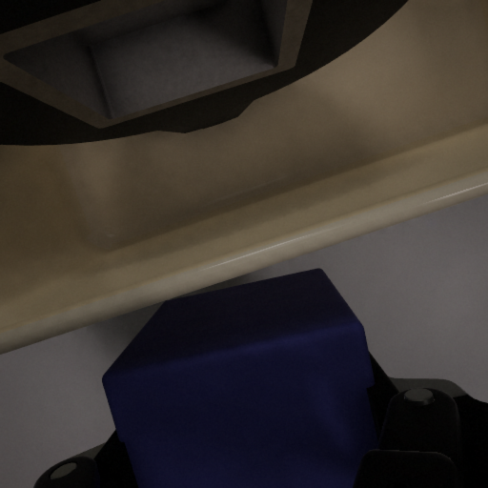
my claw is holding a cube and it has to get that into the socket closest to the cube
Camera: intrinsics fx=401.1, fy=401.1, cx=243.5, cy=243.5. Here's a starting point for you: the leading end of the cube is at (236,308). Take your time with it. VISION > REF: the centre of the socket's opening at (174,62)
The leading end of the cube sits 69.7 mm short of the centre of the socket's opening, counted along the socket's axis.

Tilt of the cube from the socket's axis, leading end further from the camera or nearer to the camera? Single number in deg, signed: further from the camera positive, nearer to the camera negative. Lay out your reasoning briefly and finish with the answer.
If it were straight, the cube would be seen about 103° from end-on
It's seen about 106° from end-on
Its back end leans 106 - 103 = 3° further from the camera, so its leading end points nearer to the camera
Answer: -3
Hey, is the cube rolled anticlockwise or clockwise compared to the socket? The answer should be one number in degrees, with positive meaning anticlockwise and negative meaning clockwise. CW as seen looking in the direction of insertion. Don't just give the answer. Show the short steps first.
Across its leading end, its midline runs from (138,329) to (337,287)
Matched to the socket, that would run from (137,329) to (337,286)
So it's rolled about 1° anticlockwise
Answer: 1
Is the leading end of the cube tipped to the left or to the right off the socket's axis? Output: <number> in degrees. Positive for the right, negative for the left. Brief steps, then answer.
Leading end at (236,308)
50 mm back along its center line: (273,462)
If it were straight, that would be at (283,464)
The difference has a component of 9.4 px to the left
At about 3.3 px/mm, that's 9.4 / 3.3 = 2.8 mm
Its back end leans asin(2.8 / 50) = 3° that way, so its leading end points to the right
Answer: 3
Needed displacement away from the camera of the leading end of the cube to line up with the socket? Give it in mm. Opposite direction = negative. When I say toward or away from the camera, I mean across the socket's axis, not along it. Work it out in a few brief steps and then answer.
Leading end at (236,308), socket at (174,62)
Gap along the axis ≈ 69.7 mm
Pushed straight in, it lands at (163,70)
Its miss has a component of 4.7 px further from the camera
Scale that way ≈ 1.43 px/mm
Offset = 4.7 / 1.43 = 3.3 mm
Answer: -3.3
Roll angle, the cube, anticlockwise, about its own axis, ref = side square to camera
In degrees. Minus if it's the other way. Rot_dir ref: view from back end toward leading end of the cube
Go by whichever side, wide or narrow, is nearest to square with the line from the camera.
8
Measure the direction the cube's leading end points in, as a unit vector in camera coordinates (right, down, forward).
[-0.22, -0.97, -0.13]
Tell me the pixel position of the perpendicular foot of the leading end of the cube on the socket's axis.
(248,307)
